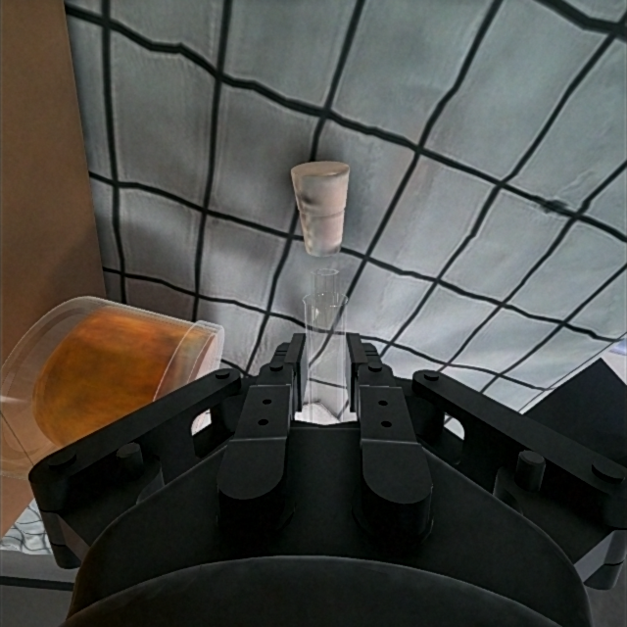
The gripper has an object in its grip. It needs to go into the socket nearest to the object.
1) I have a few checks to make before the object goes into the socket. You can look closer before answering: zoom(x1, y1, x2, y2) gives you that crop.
zoom(240, 210, 400, 370)
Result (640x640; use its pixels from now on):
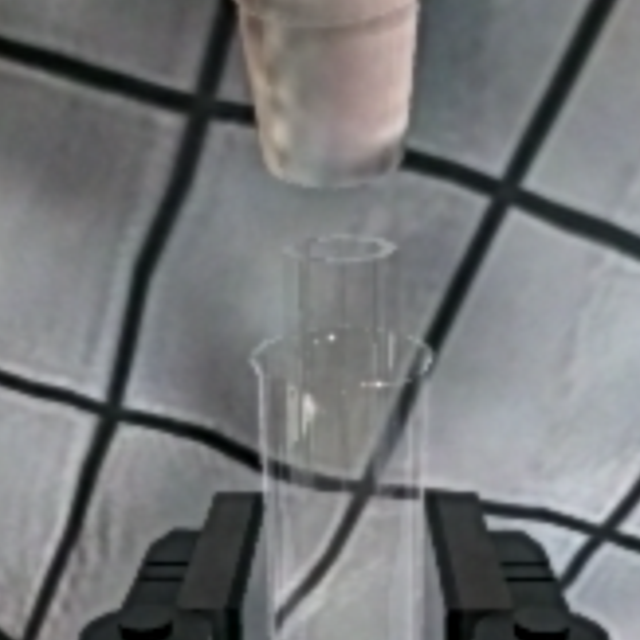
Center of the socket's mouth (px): (334, 156)
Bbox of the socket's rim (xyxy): [271, 129, 396, 185]
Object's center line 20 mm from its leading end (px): (342, 415)
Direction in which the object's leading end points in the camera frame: [-0.03, -0.93, -0.36]
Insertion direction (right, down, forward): [-0.06, -0.79, -0.61]
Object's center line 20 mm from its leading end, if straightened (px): (345, 391)
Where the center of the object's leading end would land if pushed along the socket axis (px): (336, 156)
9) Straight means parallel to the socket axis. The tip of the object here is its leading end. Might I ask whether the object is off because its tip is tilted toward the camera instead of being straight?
No
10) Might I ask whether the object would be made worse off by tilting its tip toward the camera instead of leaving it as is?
No
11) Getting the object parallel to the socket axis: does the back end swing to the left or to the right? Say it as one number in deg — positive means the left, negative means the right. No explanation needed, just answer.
-1
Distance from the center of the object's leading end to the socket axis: 0.2 mm
